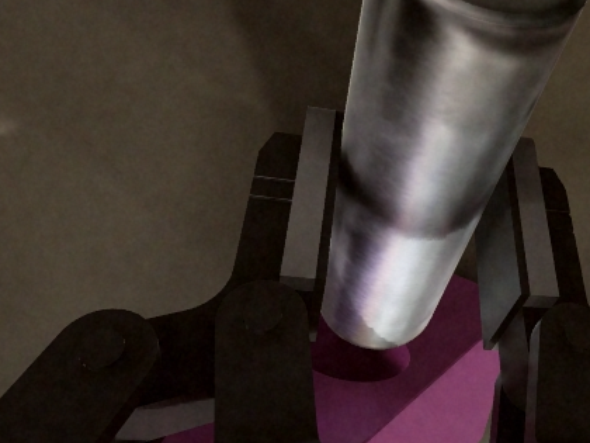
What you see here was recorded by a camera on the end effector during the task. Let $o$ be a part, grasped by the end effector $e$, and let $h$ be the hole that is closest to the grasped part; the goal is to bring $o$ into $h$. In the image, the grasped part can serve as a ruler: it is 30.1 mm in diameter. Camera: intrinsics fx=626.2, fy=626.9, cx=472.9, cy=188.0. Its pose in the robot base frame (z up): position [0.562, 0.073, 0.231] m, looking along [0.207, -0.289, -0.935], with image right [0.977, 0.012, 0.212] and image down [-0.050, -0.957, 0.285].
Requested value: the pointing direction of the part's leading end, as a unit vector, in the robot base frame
[-0.13, -0.79, -0.60]
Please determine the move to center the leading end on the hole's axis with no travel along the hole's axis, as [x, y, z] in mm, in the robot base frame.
[-2.3, 0.6, -6.7]
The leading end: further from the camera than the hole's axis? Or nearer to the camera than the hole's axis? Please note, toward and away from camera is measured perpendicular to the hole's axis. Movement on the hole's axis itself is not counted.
nearer
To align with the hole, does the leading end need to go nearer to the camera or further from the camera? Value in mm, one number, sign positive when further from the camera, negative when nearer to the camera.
+6
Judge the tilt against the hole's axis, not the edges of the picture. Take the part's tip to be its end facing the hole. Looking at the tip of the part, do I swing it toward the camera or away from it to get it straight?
Toward
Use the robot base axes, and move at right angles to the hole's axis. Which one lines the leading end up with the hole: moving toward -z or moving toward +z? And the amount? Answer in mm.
-z, 7 mm
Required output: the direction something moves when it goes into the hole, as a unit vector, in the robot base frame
[-0.24, -0.97, 0.00]
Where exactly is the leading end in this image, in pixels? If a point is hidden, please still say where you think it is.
(376, 295)
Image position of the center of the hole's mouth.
(351, 347)
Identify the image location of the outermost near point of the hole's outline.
(343, 380)
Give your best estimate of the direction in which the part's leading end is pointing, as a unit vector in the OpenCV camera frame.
[-0.26, 0.59, 0.76]
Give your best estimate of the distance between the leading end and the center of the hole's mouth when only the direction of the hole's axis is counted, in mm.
19 mm
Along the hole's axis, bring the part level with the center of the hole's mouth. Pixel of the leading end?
(361, 361)
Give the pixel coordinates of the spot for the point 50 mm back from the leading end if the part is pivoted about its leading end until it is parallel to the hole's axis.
(421, 106)
